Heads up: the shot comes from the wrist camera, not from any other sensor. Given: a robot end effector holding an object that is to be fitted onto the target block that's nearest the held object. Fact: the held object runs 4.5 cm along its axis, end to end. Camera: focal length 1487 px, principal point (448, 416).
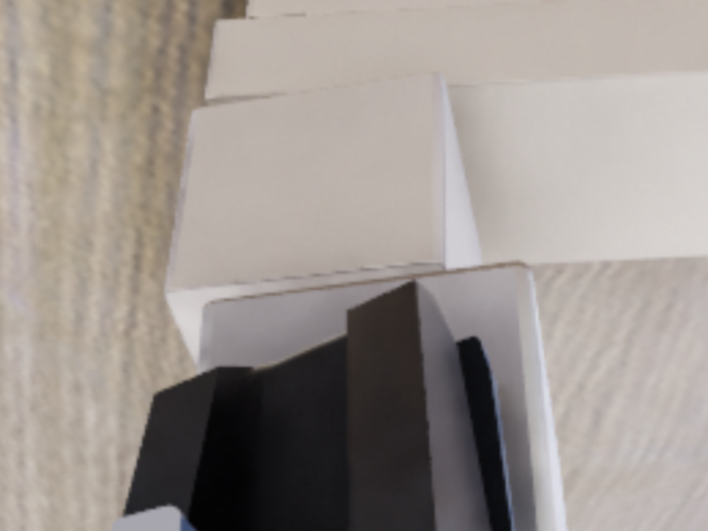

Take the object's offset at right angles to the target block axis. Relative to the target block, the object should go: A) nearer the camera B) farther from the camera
B

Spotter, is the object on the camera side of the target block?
Yes
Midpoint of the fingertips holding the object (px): (404, 489)
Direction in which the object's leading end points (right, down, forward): [-0.03, -0.76, 0.64]

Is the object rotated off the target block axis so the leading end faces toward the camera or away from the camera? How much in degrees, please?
Away, 1.4°

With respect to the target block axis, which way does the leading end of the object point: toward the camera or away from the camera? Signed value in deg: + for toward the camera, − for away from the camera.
-1.4

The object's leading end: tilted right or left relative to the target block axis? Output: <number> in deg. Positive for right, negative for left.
-1.2
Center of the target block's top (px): (334, 373)

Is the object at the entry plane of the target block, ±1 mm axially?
No
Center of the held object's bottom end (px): (389, 387)

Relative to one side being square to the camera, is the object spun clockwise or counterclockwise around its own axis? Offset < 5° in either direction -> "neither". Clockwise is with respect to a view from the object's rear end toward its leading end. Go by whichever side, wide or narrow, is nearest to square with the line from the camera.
Counterclockwise
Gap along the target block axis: 11.6 mm
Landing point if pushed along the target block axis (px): (390, 299)
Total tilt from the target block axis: 1.8°
